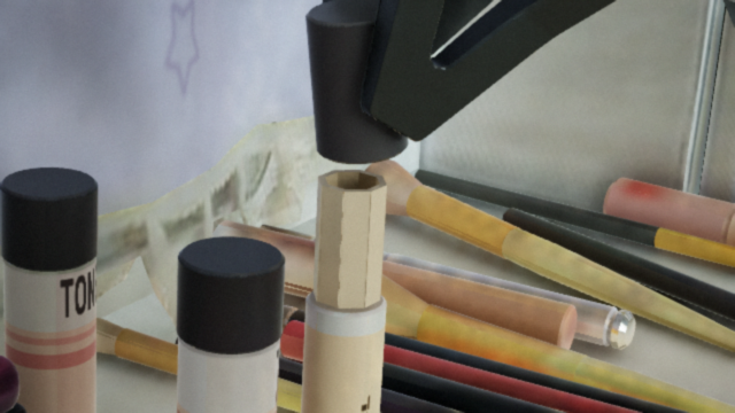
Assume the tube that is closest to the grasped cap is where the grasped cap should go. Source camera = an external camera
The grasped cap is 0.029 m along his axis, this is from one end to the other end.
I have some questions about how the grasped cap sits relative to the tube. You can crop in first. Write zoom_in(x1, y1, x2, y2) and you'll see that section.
zoom_in(210, 0, 480, 270)
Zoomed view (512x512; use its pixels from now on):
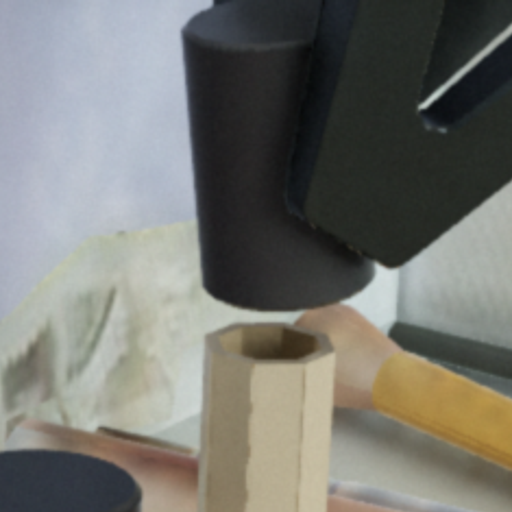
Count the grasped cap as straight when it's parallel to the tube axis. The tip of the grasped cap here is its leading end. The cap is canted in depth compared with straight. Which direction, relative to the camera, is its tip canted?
Away from the camera
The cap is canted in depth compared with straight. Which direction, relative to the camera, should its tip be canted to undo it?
Toward the camera
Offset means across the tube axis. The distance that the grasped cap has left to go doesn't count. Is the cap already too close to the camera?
No
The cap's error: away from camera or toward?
Away from the camera.
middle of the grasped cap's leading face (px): (289, 282)
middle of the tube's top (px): (270, 343)
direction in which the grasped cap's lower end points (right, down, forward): [0.07, 0.92, 0.39]
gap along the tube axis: 6.5 mm
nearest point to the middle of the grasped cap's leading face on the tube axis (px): (273, 285)
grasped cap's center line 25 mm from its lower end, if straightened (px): (302, 53)
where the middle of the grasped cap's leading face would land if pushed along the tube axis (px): (286, 340)
